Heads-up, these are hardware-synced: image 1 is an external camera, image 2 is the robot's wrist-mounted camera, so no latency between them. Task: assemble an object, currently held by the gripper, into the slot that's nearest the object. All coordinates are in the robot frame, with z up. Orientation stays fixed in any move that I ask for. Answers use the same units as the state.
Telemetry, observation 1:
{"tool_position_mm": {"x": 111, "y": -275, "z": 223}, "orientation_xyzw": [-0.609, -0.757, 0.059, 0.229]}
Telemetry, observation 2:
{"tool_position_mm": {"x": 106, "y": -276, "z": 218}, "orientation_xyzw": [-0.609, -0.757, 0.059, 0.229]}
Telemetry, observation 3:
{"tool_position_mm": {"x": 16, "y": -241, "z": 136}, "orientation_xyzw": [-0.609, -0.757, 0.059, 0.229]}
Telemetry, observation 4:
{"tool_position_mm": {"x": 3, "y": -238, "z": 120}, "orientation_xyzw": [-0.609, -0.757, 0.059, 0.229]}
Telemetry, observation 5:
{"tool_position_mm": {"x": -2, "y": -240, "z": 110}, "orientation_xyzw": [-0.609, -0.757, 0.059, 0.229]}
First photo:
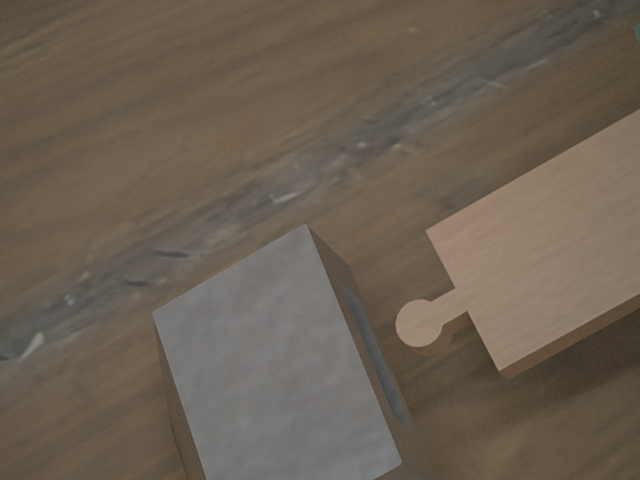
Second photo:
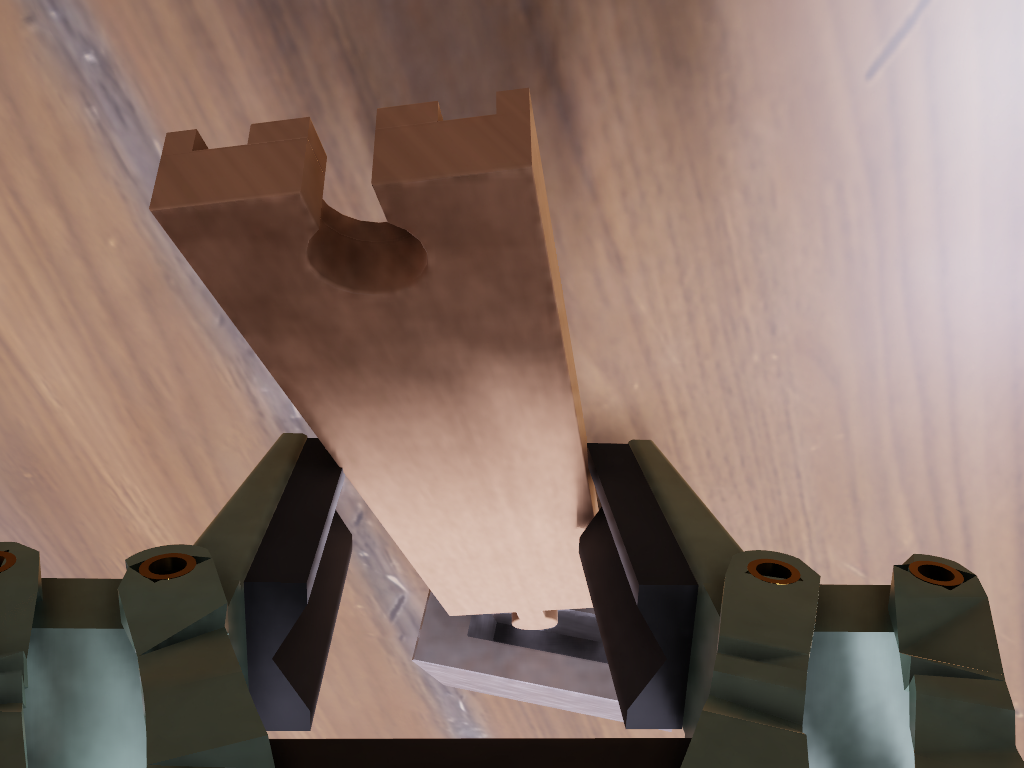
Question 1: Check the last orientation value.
[-0.609, -0.757, 0.059, 0.229]
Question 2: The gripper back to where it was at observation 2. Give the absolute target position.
{"x": 106, "y": -276, "z": 218}
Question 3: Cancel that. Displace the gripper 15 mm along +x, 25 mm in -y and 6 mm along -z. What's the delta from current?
{"x": 15, "y": -25, "z": -6}
